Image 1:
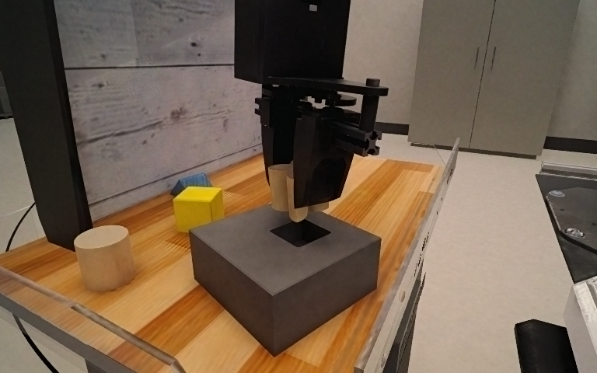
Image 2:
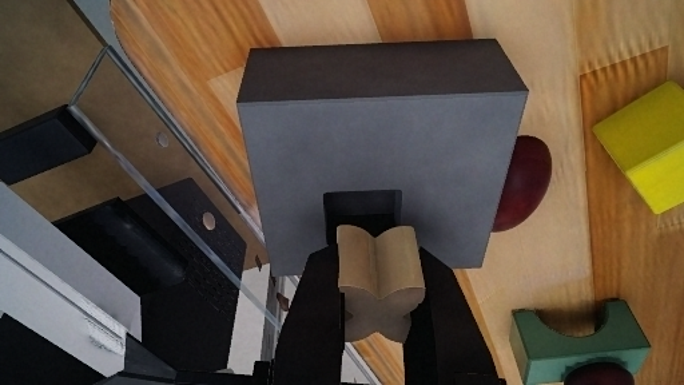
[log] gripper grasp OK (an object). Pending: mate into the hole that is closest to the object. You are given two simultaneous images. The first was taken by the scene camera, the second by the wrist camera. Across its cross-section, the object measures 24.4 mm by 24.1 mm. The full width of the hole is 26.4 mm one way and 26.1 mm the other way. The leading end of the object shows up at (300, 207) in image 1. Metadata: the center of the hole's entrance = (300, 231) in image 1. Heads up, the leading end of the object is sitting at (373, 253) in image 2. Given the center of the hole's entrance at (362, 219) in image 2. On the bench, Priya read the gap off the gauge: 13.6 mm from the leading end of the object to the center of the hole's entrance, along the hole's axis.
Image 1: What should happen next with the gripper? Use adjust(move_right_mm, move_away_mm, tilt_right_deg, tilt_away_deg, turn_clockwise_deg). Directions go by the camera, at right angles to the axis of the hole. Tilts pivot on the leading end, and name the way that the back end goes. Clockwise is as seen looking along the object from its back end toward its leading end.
adjust(0.1, -3.5, 4, 5, -3)
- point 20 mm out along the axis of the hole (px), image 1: (300, 199)
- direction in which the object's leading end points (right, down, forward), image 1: [0.06, 0.90, 0.43]
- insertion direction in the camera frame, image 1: [0.00, 0.94, 0.35]
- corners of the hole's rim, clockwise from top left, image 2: (322, 192), (403, 189), (398, 243), (326, 246)
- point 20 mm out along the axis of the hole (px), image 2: (366, 265)
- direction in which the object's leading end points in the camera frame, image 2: [0.00, -0.59, 0.81]
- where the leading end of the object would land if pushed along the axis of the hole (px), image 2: (370, 223)
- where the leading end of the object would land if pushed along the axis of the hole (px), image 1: (300, 228)
